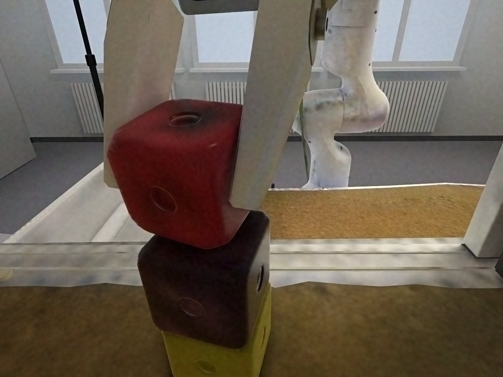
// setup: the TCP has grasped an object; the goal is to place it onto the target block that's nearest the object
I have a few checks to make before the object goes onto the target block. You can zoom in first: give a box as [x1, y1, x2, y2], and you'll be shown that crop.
[40, 50, 310, 320]
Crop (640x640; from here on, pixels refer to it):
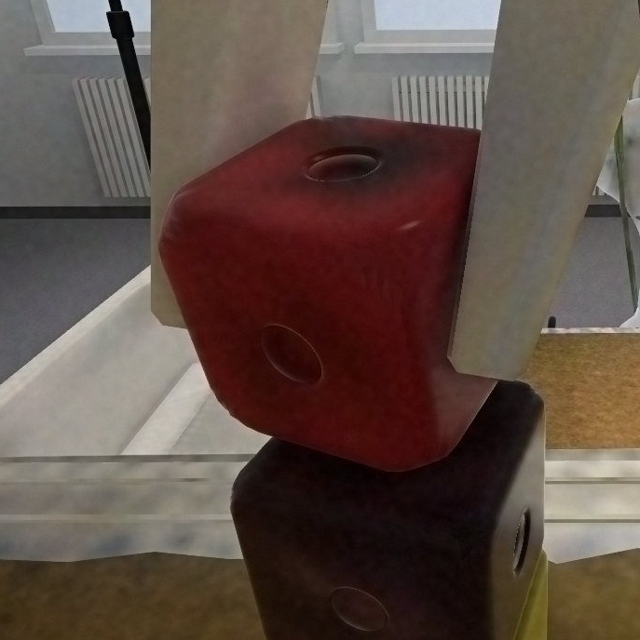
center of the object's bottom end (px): [385, 380]
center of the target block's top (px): [399, 424]
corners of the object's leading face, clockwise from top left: [220, 427], [351, 300], [531, 338], [432, 493]
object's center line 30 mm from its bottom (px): [346, 187]
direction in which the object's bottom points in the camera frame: [0.05, 0.81, 0.59]
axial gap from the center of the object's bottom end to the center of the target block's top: 4.3 mm
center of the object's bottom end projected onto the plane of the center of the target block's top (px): [387, 404]
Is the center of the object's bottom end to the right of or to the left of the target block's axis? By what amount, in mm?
left, 1.4 mm
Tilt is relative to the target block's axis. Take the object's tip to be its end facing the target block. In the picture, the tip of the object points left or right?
right
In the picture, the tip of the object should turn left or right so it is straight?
left
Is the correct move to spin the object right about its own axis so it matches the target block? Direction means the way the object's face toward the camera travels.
yes
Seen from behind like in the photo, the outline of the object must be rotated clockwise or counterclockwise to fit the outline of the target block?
counterclockwise
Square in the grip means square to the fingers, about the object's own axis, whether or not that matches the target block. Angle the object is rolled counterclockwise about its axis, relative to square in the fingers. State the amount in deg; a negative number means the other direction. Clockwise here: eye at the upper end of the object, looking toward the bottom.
-6.2
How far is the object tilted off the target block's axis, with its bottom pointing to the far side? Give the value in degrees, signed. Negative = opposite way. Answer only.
+6.2
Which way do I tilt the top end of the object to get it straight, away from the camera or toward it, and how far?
Away from the camera, 6.2 degrees
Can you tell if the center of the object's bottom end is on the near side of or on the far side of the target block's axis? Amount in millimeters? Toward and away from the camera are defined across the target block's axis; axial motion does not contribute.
far side, 5.1 mm
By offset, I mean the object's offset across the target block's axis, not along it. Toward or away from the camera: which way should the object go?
Toward the camera
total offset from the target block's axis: 5.3 mm
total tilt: 7.4°
